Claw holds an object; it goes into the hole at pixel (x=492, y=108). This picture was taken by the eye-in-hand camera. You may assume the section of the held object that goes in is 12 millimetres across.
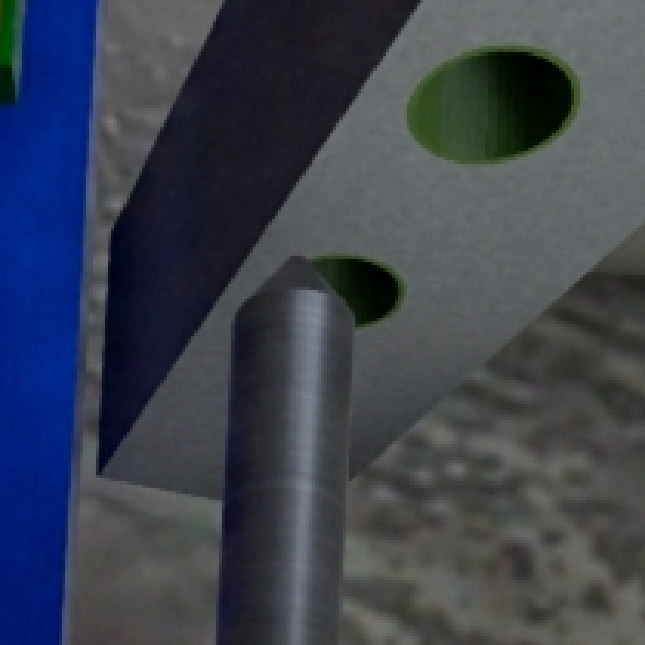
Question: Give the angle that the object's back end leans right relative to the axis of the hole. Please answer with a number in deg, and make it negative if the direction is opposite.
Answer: -1
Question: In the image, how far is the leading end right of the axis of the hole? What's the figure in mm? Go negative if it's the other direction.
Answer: -18.2
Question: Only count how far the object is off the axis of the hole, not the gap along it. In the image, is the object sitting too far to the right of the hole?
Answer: No
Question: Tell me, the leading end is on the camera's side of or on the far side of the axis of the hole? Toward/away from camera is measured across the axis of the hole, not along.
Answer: far side
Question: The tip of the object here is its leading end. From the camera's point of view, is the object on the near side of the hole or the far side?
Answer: The far side.
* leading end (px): [296, 260]
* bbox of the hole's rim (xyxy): [414, 50, 573, 160]
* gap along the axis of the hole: 11.3 mm
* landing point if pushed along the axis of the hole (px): [301, 154]
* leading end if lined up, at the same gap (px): [489, 220]
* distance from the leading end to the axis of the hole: 18.9 mm
